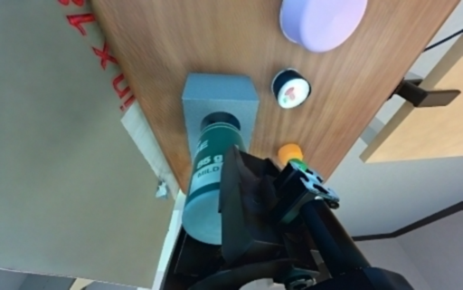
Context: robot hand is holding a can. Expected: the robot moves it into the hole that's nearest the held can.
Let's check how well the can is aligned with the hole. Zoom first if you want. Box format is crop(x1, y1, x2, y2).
crop(170, 90, 280, 200)
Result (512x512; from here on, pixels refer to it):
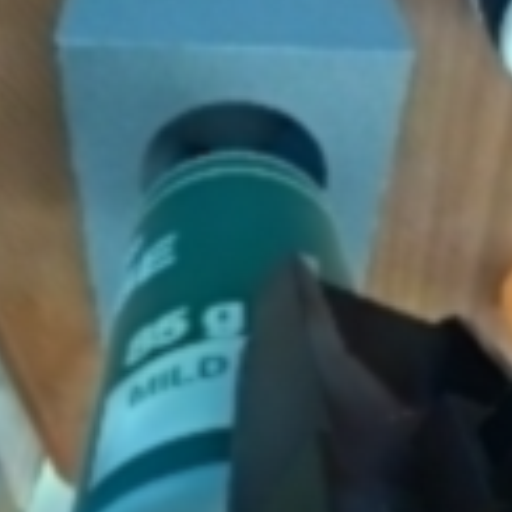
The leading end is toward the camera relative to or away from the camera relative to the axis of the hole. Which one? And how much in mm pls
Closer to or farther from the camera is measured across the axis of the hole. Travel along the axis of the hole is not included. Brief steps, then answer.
Leading end at [236, 246], hole at [234, 181]
Gap along the axis ≈ 22.6 mm
Pushed straight in, it lands at [233, 173]
Its miss has a component of 7.8 px toward the camera
Scale that way ≈ 3.62 px/mm
Offset = 7.8 / 3.62 = 2.2 mm
So: Toward, 2.2 mm
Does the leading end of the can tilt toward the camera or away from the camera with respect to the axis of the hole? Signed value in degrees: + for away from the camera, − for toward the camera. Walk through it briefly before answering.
Leading end at [236, 246]
30 mm back along its center line: [240, 339]
If it were straight, that would be at [241, 373]
The difference has a component of 29.3 px toward the camera
At about 3.77 px/mm, that's 29.3 / 3.77 = 7.8 mm
Its rear end leans asin(7.8 / 30) = 15° that way, so its leading end points away from the camera
So: 15
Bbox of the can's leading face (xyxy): [131, 150, 338, 330]
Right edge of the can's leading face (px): [338, 242]
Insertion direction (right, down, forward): [-0.08, -0.71, 0.70]
